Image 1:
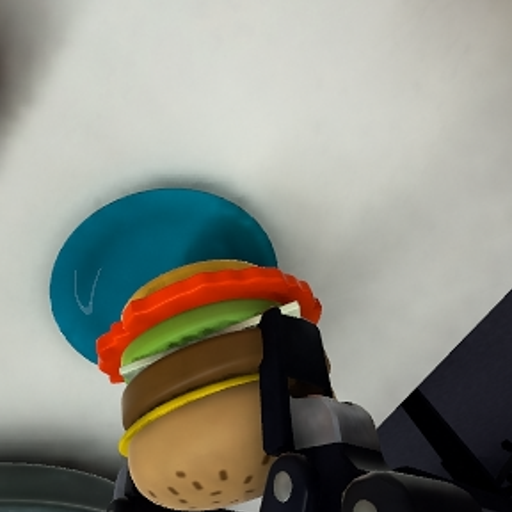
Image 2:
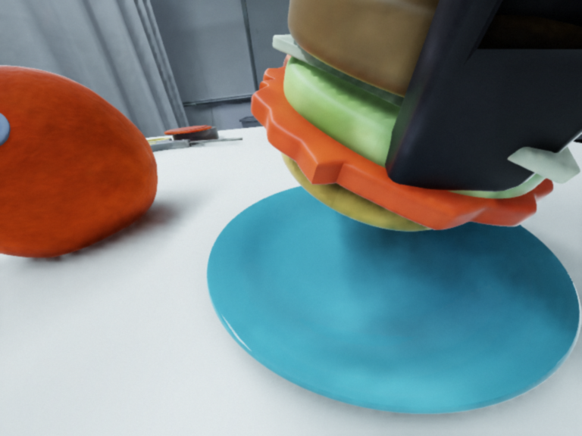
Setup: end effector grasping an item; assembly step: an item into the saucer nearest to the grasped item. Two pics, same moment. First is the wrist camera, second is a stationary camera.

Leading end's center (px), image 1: (201, 303)
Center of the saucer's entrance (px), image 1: (172, 293)
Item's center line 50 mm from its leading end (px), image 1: (231, 440)
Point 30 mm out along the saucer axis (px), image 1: (177, 338)
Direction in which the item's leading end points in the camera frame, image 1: [-0.25, -0.74, 0.62]
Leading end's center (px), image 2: (366, 165)
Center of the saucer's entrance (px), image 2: (354, 228)
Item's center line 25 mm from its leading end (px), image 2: (406, 85)
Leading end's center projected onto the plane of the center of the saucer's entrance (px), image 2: (363, 212)
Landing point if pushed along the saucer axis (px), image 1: (195, 279)
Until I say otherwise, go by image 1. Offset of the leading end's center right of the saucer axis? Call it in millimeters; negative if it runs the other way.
11
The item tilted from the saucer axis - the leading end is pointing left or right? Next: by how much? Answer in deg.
Left, 0.7°
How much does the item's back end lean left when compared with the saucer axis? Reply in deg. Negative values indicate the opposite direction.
-0.7
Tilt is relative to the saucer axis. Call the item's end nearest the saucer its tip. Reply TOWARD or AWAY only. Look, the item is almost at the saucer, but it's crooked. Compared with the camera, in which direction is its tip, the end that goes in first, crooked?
TOWARD
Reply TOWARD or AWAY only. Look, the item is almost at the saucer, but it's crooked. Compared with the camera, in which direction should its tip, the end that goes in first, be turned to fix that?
AWAY
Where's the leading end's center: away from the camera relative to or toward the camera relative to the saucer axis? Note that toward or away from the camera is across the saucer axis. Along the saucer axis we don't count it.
Toward
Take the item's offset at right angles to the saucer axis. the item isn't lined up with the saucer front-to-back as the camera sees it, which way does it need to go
back, away from the camera
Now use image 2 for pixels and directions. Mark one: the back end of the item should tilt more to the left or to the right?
left
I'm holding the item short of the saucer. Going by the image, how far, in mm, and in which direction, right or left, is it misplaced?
3 mm, right
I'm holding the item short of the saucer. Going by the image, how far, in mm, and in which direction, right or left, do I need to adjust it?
3 mm, left
